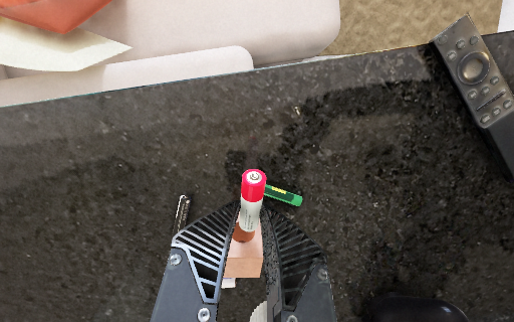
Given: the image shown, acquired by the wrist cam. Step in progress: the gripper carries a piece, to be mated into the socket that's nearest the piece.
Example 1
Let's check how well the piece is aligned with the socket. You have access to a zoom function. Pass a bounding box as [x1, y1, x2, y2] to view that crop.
[180, 150, 310, 280]
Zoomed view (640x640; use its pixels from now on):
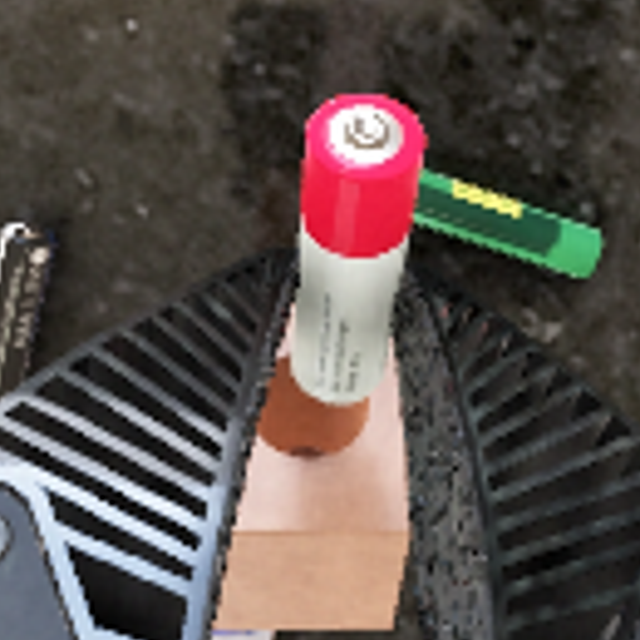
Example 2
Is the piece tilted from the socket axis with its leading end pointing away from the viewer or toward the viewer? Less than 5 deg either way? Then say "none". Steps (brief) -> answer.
If it were straight, the piece would be seen about 34° from end-on
It's seen about 32° from end-on
Its rear end leans 34 - 32 = 2° toward the viewer, so its leading end points away from the viewer
Answer: none
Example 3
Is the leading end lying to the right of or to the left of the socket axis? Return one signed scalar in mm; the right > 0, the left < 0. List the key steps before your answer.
Leading end at (338,362), socket at (309,403)
Gap along the axis ≈ 19.4 mm
Pushed straight in, it lands at (332,434)
Its miss has a component of 25.4 px to the right
Scale that way ≈ 6.22 px/mm
Offset = 25.4 / 6.22 = 4.1 mm
Answer: 4.1
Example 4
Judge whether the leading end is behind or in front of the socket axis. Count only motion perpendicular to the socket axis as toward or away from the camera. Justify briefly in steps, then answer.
Leading end at (338,362), socket at (309,403)
Gap along the axis ≈ 19.4 mm
Pushed straight in, it lands at (332,434)
Its miss has a component of 29.2 px toward the viewer
Scale that way ≈ 5.62 px/mm
Offset = 29.2 / 5.62 = 5.2 mm
Answer: in front
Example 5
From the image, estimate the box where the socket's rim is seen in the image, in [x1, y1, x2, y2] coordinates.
[248, 351, 369, 459]
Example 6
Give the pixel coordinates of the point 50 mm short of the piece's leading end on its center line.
(366,128)
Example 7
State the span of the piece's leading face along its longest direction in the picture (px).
95 px
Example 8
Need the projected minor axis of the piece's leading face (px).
84 px
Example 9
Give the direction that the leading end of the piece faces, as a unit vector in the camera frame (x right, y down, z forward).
[-0.09, 0.73, 0.68]
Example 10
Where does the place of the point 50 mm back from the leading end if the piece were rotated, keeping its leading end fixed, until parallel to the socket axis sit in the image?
(361,115)
